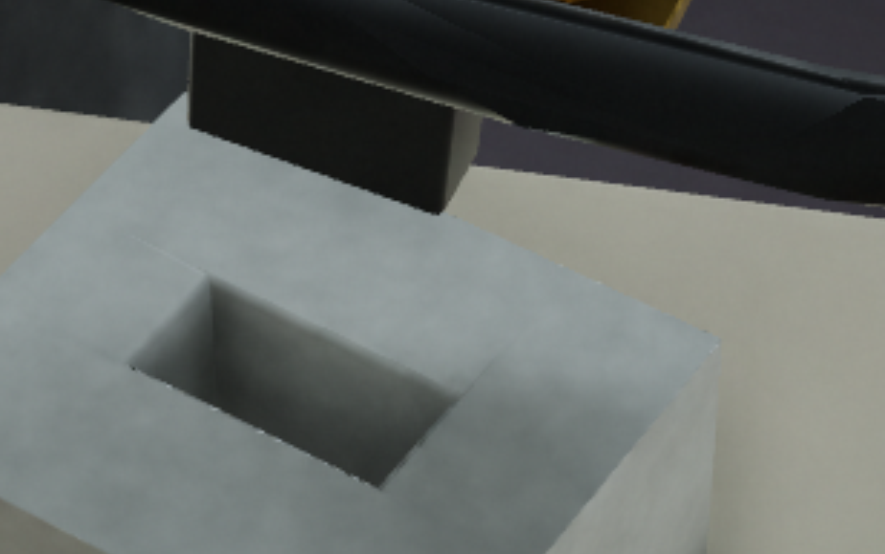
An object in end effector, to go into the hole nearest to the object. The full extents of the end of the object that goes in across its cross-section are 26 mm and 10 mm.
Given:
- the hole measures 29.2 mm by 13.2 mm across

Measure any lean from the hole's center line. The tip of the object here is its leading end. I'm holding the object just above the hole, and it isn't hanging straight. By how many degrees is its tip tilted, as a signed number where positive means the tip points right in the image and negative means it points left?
-4.4°
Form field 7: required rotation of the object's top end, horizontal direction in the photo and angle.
Left, 4.4°
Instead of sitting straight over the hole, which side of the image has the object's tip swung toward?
Left
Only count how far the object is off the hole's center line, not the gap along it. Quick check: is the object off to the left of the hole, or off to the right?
It's off to the right.
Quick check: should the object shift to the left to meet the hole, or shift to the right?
It should shift to the left.
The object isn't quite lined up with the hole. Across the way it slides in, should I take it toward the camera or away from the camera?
toward
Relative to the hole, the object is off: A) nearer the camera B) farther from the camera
B
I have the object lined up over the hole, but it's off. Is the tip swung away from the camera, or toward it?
Away from the camera.
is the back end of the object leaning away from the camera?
no
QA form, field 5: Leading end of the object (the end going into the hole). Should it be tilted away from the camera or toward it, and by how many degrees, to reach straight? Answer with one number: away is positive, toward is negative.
-2.8°
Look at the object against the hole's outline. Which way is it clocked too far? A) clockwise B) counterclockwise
B
